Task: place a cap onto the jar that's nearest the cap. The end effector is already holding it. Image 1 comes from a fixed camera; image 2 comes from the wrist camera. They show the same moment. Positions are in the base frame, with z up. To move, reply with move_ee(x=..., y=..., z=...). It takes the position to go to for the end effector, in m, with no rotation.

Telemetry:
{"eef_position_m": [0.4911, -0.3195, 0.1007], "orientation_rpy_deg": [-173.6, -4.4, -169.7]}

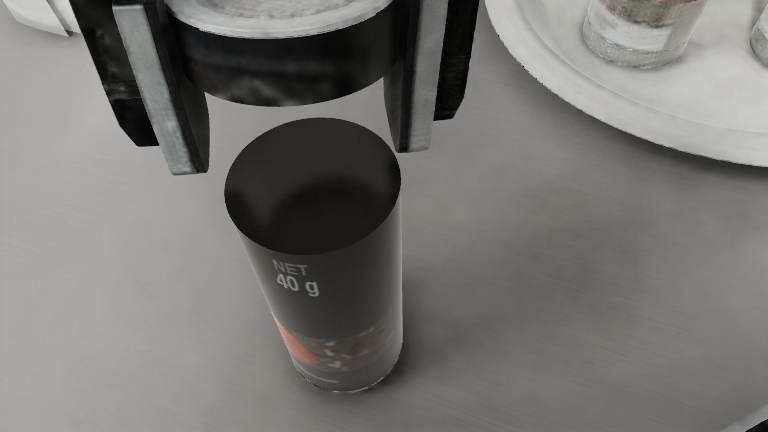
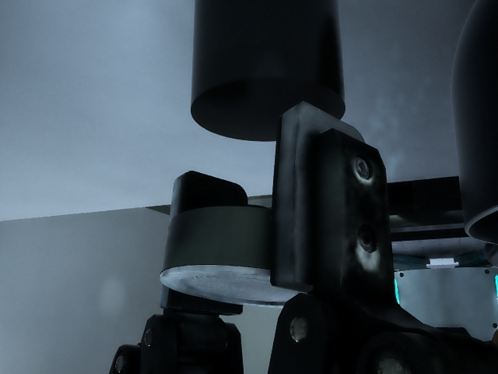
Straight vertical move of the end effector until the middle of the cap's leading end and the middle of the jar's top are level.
move_ee(x=0.4911, y=-0.3195, z=0.0677)
